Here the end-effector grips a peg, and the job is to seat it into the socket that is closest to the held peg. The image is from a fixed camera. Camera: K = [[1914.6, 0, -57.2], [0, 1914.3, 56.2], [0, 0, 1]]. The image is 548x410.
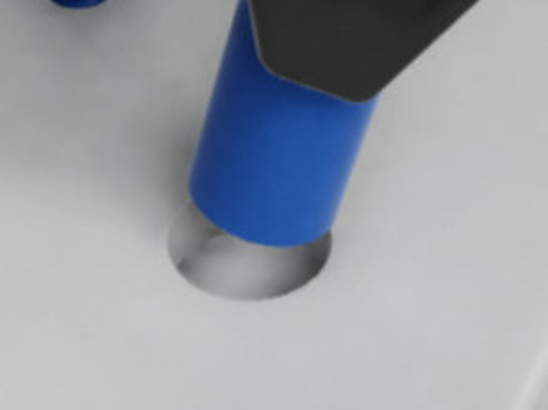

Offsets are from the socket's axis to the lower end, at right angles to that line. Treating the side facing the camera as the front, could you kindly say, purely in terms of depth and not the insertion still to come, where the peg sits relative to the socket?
Behind it
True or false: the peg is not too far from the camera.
False
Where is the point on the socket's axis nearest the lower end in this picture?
(247, 203)
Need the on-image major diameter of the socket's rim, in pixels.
163 px
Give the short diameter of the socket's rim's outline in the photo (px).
115 px
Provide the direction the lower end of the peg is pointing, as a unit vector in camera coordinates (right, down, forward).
[-0.13, 0.77, 0.62]
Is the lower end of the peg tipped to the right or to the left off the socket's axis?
left
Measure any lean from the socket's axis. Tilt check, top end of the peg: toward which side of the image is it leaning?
Right
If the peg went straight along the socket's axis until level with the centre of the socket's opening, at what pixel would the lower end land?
(262, 232)
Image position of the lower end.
(261, 196)
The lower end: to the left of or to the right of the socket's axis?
right
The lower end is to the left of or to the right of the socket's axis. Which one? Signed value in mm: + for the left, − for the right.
-1.5
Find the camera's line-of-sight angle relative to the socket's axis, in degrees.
44.4°
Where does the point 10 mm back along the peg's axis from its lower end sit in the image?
(284, 125)
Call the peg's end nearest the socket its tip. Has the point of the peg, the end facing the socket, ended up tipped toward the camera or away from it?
Toward the camera
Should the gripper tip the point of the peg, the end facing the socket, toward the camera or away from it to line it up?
Away from it
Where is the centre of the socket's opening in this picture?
(248, 239)
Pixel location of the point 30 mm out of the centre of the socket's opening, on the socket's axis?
(239, 22)
